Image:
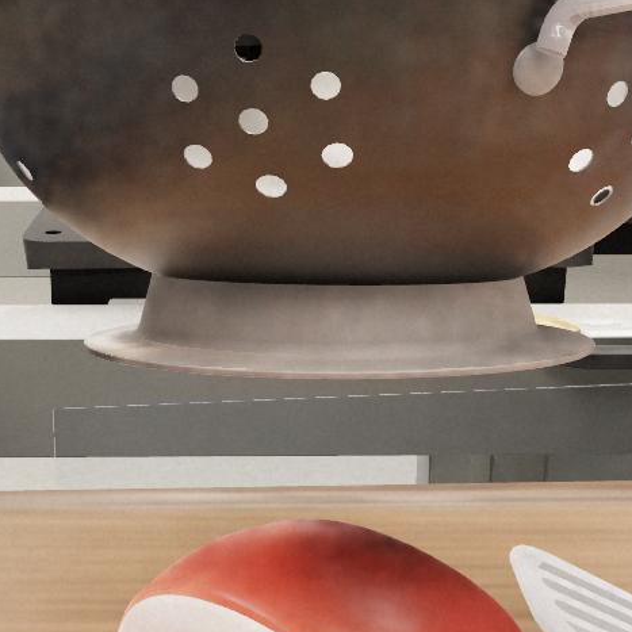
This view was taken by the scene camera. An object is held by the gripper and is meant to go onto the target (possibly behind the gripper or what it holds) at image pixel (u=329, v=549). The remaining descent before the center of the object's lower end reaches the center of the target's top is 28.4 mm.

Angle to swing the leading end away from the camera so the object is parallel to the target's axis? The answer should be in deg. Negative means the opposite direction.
10.3

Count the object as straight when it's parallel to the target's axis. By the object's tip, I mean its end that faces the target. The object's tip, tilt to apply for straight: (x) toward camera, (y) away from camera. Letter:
y

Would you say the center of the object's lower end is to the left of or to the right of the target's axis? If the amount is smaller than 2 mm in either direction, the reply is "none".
none

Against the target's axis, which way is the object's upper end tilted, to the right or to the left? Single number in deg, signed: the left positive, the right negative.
0.7

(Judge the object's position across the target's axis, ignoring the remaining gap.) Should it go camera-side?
No.
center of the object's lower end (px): [335, 345]
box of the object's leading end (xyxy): [83, 320, 594, 382]
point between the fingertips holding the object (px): [441, 173]
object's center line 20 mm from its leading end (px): [337, 178]
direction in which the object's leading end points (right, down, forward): [-0.01, 0.99, 0.11]
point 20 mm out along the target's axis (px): [333, 404]
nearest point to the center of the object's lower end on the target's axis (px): [334, 339]
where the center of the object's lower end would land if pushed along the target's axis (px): [330, 557]
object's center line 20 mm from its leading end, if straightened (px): [339, 180]
